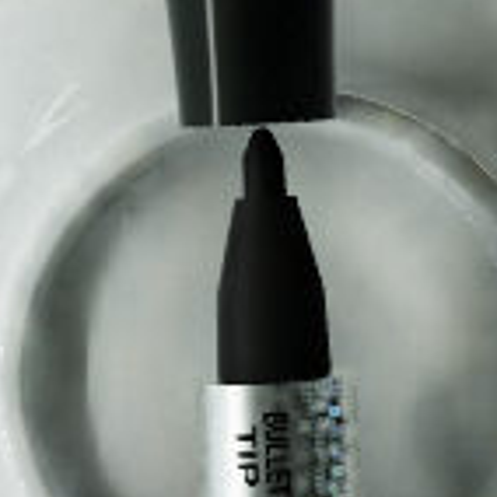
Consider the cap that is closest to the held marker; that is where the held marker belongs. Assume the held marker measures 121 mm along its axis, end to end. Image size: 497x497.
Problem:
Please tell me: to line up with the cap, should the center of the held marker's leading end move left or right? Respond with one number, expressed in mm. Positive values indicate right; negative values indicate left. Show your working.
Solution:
Leading end at (261, 126), cap at (258, 124)
Gap along the axis ≈ 0.3 mm
Pushed straight in, it lands at (261, 123)
Its miss has a component of 3.0 px right
Scale that way ≈ 10.33 px/mm
Offset = 3.0 / 10.33 = 0.3 mm
Answer: -0.3

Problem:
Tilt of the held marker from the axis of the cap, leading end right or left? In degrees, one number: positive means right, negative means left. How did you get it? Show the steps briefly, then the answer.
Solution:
Leading end at (261, 126)
30 mm back along its center line: (278, 440)
If it were straight, that would be at (277, 437)
The difference has a component of 0.3 px right
At about 10.45 px/mm, that's 0.3 / 10.45 = 0.0 mm
Its back end leans asin(0.0 / 30) = 0° that way
Answer: 0
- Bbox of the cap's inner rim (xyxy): [189, 120, 326, 127]
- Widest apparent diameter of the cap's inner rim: 137 px
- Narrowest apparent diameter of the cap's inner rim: 1 px
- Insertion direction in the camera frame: [-0.05, -1.00, -0.03]
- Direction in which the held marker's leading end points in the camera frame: [-0.06, -1.00, 0.03]
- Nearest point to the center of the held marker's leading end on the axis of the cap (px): (258, 127)
